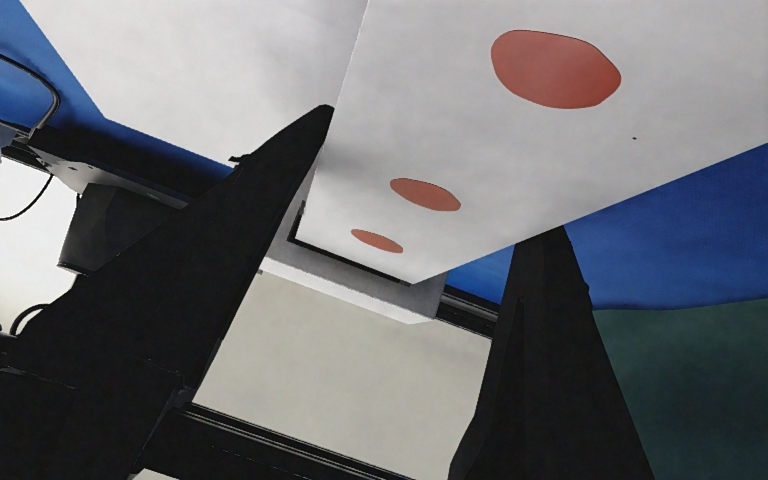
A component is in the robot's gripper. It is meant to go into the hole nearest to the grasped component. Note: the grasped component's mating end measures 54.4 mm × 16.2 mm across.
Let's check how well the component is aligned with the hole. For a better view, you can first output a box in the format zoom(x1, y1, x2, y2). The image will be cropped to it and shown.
zoom(210, 0, 560, 350)
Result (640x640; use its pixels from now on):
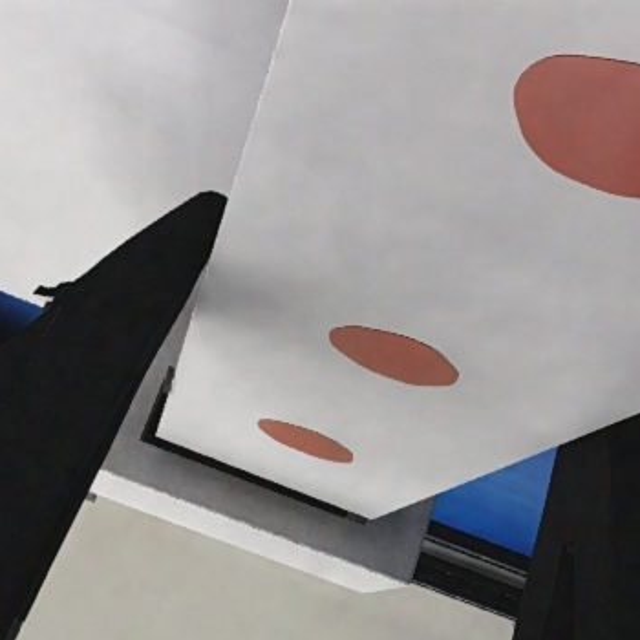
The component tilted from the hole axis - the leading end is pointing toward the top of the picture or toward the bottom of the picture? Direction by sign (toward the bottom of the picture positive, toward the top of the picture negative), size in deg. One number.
0
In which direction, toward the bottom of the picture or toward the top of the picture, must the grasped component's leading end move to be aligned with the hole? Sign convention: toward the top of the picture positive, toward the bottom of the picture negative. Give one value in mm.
1
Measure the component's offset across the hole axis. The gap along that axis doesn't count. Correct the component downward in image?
No
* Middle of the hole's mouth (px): [267, 446]
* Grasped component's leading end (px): [276, 447]
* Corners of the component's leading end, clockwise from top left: [180, 373], [392, 457], [371, 520], [155, 436]
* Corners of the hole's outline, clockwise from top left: [168, 365], [389, 452], [365, 526], [139, 440]
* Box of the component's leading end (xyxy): [155, 373, 392, 520]
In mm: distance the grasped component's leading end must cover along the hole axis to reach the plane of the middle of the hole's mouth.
Unclear when looking along the axis: roughly 0 to 20 mm. A side view would help.
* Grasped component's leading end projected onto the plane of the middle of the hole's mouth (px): [273, 451]
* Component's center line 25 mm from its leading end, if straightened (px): [296, 426]
